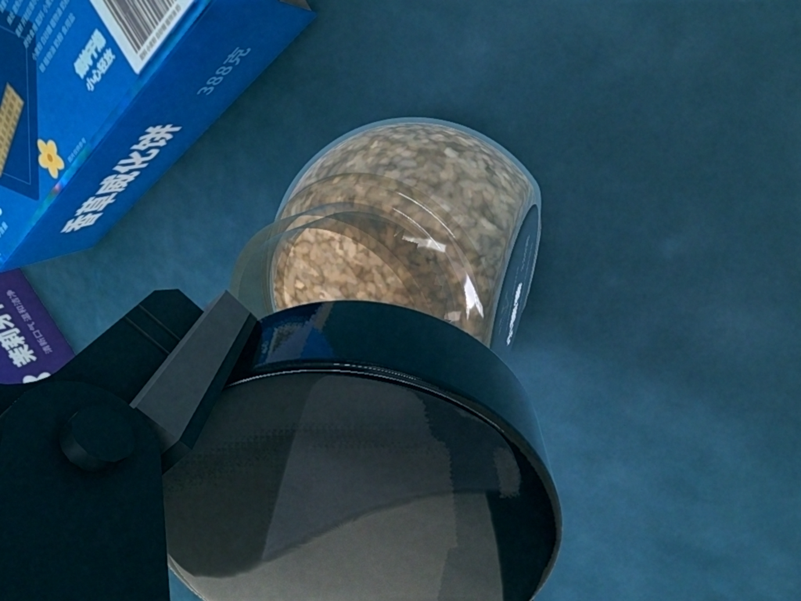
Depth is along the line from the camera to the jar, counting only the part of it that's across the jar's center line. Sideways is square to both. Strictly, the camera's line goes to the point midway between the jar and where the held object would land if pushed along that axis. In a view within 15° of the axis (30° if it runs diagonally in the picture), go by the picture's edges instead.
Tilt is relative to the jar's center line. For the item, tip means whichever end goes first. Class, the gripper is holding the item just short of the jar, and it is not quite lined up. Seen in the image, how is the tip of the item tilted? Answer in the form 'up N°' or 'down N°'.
up 19°
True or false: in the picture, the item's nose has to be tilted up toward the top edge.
False
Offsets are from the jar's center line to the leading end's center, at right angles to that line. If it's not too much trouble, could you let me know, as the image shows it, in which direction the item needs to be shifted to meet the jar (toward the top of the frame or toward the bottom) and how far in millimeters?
Toward the top of the frame, 23.8 mm
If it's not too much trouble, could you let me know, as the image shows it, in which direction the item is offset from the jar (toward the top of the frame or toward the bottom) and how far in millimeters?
Toward the bottom of the frame, 23.8 mm
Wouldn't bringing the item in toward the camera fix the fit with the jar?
No
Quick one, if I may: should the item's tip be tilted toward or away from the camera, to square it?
Toward
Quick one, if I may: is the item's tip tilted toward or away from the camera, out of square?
Away
